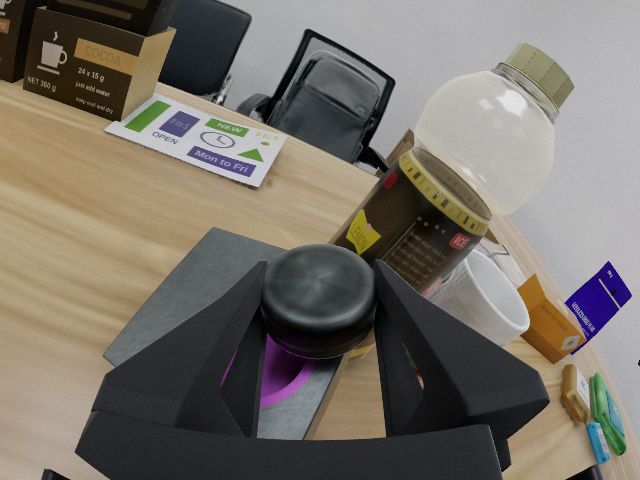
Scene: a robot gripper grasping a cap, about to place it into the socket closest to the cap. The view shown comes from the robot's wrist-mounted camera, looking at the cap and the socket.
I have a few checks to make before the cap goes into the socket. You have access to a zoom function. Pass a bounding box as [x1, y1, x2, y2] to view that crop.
[150, 90, 540, 480]
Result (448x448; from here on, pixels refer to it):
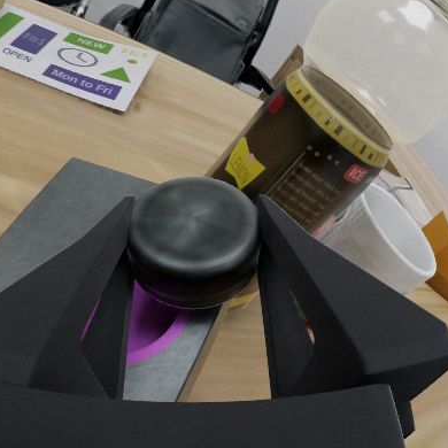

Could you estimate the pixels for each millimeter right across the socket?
2.9

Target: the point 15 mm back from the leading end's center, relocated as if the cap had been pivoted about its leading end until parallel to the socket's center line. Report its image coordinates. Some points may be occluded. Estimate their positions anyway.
[192, 226]

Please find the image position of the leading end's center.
[193, 254]

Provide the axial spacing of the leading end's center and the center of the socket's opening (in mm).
10.8 mm

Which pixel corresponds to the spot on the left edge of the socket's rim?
[52, 303]

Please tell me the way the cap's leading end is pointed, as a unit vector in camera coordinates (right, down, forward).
[0.01, 0.78, 0.63]

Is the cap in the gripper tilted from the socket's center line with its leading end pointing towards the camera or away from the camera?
Towards

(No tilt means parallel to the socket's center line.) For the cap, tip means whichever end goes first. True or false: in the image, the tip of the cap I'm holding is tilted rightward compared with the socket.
False

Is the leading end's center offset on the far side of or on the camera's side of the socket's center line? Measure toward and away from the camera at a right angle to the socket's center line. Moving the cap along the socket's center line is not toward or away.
Far side

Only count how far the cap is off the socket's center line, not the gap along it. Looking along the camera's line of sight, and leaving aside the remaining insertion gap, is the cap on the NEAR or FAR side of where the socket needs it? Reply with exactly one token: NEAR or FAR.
FAR

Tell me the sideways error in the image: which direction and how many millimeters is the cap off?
Right, 28.5 mm

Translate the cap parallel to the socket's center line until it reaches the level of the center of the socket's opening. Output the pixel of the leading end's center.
[194, 271]

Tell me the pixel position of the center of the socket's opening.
[115, 291]

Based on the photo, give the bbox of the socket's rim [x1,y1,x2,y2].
[52, 237, 182, 354]
